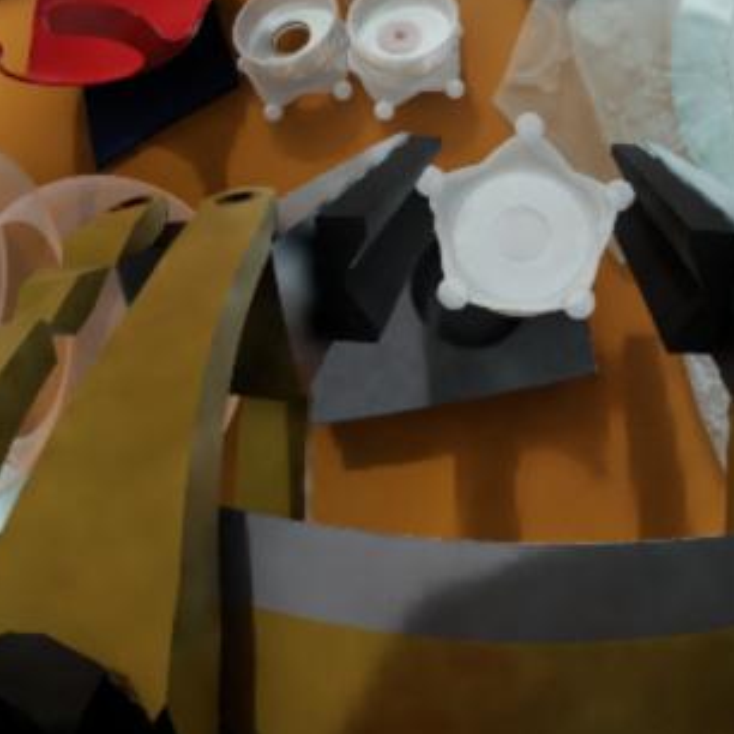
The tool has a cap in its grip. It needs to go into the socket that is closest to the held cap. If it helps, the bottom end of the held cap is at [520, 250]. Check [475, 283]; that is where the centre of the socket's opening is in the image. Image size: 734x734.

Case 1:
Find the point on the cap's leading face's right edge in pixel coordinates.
[587, 249]

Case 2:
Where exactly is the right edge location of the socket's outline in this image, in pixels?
[539, 284]

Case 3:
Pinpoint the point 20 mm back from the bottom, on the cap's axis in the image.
[522, 227]

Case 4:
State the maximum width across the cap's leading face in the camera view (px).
134

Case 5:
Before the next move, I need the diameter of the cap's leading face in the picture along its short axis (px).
128

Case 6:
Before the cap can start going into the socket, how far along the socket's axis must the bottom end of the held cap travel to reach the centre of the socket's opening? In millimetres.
Unclear when looking along the axis: probably 0 to 14 mm. A look from the side would help.

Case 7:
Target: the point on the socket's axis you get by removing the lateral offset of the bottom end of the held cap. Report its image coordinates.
[478, 278]

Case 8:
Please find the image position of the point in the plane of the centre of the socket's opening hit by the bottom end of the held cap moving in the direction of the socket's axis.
[514, 256]

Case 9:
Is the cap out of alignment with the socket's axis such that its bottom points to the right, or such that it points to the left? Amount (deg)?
9 degrees right

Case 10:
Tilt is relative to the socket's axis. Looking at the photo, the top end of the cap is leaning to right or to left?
left

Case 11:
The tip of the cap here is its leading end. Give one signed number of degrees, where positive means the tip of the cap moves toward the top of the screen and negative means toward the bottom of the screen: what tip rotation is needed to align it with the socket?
5

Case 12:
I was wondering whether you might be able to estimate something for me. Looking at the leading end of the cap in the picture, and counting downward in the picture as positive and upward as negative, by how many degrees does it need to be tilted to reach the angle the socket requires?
-5°

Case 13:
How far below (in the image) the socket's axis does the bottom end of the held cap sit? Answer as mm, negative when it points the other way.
-8.5

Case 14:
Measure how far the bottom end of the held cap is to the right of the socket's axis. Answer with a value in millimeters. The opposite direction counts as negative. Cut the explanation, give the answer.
+12.2

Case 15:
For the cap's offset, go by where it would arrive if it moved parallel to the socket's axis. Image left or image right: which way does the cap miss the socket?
Image right
